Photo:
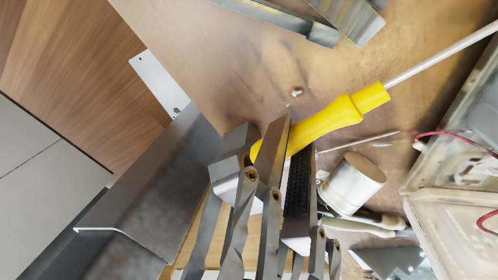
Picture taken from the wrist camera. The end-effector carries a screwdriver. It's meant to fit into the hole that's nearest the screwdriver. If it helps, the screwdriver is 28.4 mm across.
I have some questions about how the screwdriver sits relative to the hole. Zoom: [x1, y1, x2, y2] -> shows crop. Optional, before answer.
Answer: [230, 60, 390, 220]
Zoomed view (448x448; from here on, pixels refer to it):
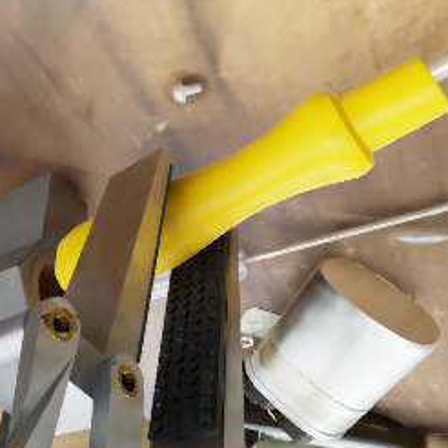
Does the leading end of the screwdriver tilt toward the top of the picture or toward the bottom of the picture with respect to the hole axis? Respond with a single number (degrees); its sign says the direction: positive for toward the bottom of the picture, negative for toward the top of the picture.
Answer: 7.4
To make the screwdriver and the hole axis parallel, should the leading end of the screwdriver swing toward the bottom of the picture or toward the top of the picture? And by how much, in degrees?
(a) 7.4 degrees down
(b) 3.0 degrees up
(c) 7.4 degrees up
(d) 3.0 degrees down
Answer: c
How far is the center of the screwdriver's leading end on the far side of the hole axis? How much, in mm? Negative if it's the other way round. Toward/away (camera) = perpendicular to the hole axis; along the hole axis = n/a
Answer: -8.2
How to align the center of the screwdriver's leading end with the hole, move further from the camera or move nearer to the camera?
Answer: Further
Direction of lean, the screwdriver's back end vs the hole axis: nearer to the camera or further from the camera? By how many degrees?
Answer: Nearer, 6.7 degrees
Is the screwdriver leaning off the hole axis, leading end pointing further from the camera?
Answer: Yes
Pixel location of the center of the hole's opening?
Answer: (64, 300)
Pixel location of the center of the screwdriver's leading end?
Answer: (68, 276)
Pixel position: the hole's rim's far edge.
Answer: (83, 292)
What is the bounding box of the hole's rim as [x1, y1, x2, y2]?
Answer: [38, 260, 86, 341]
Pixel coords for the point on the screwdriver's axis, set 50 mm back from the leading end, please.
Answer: (180, 215)
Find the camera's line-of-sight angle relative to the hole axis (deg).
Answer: 58.1 degrees
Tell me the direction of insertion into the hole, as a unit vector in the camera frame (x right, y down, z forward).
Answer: [-0.80, 0.33, 0.50]
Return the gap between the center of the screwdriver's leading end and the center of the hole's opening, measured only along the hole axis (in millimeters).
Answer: 10.3 mm
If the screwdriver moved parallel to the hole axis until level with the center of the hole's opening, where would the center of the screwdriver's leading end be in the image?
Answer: (46, 284)
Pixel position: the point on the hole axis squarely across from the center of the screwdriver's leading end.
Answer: (85, 293)
